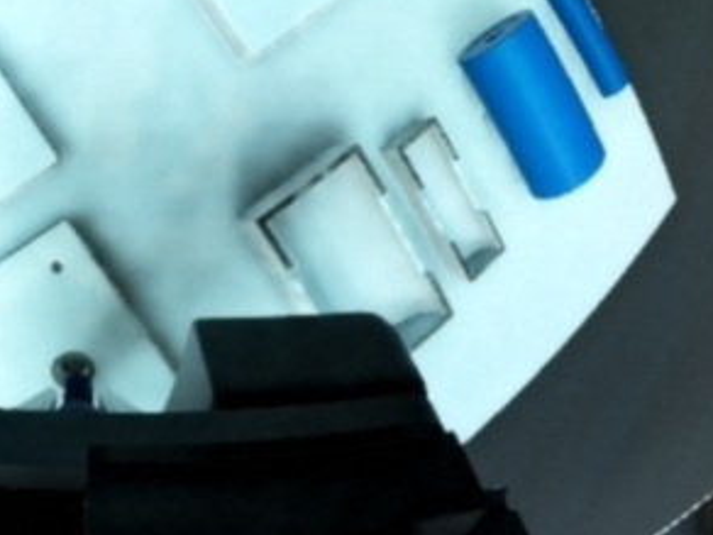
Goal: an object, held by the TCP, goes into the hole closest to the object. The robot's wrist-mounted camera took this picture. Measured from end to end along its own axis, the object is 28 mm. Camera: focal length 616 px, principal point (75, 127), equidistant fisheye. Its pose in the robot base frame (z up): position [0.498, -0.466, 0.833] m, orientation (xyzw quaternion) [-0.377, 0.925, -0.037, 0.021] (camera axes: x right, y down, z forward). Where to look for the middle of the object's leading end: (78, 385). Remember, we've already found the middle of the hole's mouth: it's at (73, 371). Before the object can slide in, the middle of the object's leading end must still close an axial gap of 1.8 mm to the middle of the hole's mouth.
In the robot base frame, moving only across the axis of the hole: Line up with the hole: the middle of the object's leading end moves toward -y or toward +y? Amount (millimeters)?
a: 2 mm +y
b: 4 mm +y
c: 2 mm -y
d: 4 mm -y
c
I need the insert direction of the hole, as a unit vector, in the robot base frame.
[0.00, 0.00, -1.00]
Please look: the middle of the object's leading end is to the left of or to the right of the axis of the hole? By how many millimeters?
Right, 2 mm
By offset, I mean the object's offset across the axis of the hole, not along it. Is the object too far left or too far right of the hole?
right
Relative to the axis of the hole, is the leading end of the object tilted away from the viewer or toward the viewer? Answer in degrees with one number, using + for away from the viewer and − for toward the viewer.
-9
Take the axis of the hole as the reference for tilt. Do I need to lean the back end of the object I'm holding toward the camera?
Yes.
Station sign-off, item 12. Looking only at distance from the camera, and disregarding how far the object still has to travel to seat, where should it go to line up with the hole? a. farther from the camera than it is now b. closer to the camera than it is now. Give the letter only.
b
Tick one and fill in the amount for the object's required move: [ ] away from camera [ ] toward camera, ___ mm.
Toward camera, 4 mm
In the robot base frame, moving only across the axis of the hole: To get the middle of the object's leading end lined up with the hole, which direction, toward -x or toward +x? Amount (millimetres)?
+x, 4 mm
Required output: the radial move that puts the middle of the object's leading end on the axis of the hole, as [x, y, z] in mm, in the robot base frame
[3.8, -1.6, 0.0]
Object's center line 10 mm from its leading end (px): (77, 401)
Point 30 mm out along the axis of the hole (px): (71, 406)
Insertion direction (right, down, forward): [0.01, 0.09, 1.00]
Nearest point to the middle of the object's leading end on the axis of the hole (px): (72, 373)
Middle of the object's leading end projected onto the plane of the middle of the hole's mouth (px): (78, 383)
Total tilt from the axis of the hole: 9°
